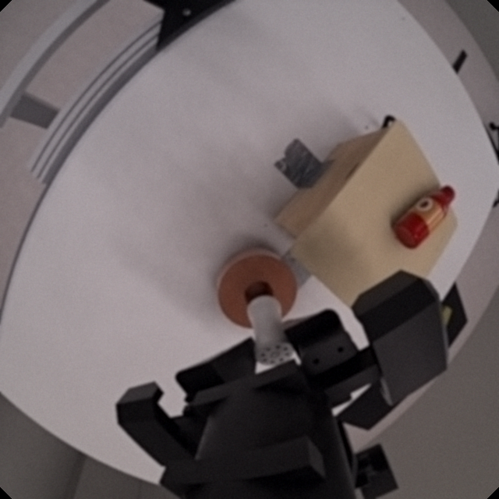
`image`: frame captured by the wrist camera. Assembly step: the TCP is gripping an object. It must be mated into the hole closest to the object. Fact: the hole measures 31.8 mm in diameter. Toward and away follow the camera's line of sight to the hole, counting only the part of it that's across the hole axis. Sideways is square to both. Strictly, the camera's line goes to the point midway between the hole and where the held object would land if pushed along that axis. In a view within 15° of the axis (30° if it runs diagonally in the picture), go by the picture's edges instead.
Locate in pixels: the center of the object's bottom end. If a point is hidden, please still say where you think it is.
(263, 308)
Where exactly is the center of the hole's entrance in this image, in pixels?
(258, 294)
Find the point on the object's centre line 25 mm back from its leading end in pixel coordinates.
(268, 327)
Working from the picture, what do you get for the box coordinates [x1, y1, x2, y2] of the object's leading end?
[247, 295, 279, 320]
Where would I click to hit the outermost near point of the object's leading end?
(257, 296)
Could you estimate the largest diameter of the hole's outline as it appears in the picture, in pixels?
30
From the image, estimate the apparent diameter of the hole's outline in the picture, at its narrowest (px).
27
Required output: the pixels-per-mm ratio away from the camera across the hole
0.8
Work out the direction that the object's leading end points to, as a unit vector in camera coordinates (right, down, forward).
[-0.11, -0.45, 0.89]
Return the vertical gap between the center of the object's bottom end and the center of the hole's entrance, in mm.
35.3
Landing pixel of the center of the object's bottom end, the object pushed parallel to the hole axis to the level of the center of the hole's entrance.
(256, 293)
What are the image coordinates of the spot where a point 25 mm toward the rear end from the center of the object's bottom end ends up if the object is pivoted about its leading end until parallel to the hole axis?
(269, 321)
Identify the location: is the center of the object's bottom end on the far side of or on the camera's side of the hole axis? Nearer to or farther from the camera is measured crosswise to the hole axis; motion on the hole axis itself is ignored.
Camera's side
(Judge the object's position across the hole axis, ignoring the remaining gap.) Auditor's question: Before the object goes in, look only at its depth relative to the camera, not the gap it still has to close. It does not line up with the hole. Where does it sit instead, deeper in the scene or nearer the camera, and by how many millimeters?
Nearer the camera, 2.7 mm
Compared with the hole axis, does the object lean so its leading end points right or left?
Right
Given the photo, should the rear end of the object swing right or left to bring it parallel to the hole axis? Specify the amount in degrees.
7° right
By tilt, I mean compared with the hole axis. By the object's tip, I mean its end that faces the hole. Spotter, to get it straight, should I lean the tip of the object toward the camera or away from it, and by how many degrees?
Away from the camera, 12°
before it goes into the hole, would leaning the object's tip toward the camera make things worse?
yes
